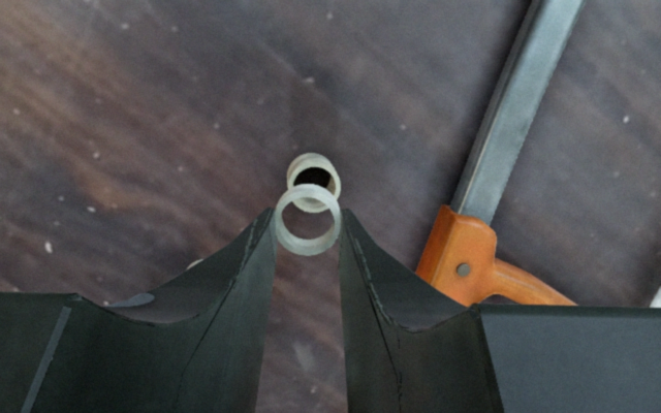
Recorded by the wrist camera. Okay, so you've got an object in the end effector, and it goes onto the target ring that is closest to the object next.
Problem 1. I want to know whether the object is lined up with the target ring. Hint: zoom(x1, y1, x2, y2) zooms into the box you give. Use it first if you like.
zoom(230, 140, 360, 270)
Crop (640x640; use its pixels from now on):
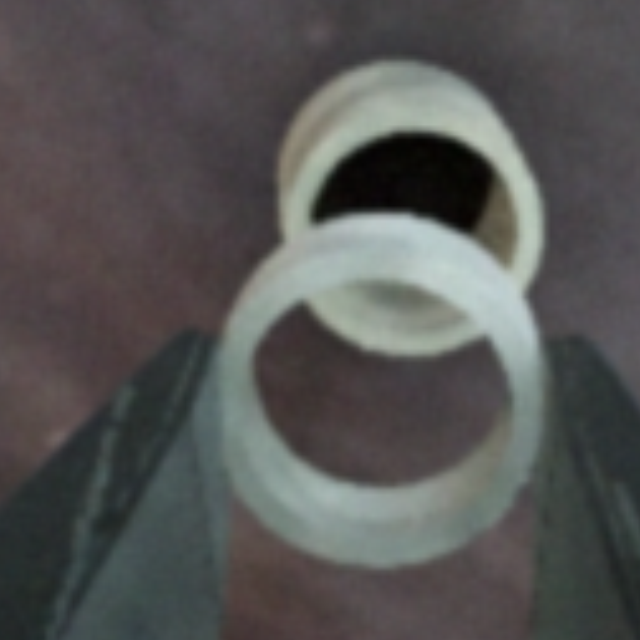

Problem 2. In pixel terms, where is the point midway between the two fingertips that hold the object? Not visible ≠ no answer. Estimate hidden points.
(378, 312)

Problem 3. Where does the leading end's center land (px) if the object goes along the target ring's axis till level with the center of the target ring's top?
(360, 227)

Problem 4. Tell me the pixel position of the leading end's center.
(381, 366)

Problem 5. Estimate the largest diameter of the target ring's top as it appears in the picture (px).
260

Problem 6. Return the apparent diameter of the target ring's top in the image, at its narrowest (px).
246

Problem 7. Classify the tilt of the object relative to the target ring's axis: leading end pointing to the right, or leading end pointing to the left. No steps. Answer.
Right

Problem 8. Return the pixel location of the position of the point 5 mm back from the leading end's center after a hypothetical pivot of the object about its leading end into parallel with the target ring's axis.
(385, 391)

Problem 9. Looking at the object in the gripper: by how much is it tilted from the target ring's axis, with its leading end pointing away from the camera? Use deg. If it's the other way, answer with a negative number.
+3

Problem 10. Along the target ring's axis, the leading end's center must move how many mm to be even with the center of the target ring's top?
35 mm

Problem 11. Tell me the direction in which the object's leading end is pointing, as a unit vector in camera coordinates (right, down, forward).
[-0.01, -0.28, 0.96]

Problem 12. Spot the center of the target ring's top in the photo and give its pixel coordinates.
(413, 232)
